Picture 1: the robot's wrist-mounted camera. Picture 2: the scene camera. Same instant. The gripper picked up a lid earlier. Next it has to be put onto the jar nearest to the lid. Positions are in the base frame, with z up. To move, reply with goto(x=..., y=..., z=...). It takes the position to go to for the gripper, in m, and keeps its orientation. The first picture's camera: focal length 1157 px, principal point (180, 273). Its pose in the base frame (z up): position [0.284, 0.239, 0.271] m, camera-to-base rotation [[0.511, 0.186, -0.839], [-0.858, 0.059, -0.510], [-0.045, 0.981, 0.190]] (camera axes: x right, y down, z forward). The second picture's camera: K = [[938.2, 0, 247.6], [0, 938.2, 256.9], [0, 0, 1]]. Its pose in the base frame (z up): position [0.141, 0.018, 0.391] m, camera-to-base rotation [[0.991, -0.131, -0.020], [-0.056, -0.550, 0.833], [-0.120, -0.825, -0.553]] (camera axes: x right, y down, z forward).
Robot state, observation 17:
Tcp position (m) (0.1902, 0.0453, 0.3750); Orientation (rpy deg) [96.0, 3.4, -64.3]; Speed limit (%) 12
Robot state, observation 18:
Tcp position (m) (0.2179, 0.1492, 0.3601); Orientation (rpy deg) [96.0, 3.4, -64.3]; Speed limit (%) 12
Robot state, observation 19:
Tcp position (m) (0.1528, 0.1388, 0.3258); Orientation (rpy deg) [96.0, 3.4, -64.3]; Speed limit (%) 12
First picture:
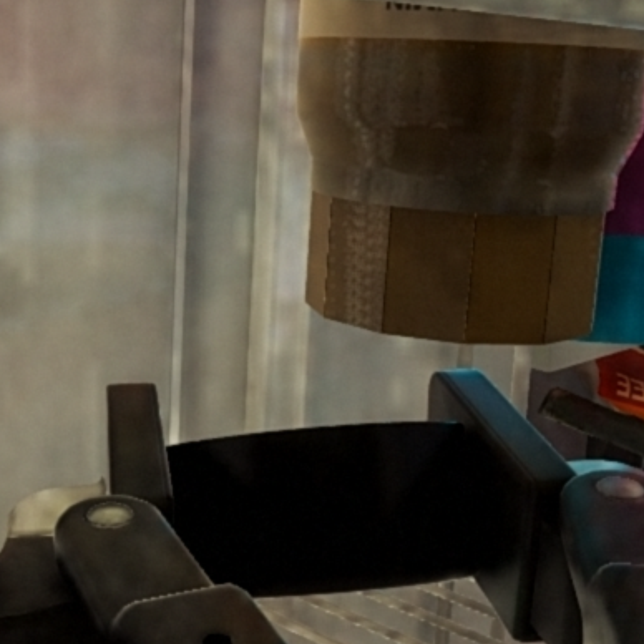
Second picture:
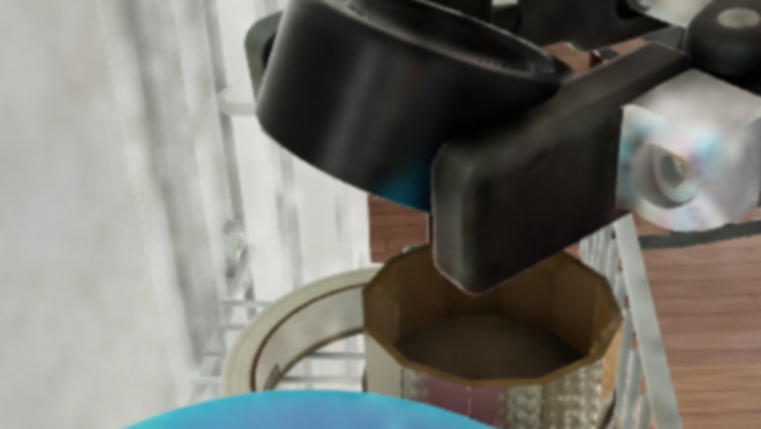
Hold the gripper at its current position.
goto(x=0.1528, y=0.1388, z=0.3258)
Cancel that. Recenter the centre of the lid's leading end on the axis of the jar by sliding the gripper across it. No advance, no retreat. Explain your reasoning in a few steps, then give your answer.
Now at (0.1528, 0.1388, 0.3258)
Move by (0.0109, -0.0143, 0.0000)
x: 0.1528 + 0.0109 = 0.1637
y: 0.1388 - 0.0143 = 0.1245
z: 0.3258 + 0.0000 = 0.3258
Answer: goto(x=0.1637, y=0.1245, z=0.3258)
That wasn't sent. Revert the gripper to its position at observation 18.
goto(x=0.2179, y=0.1492, z=0.3601)
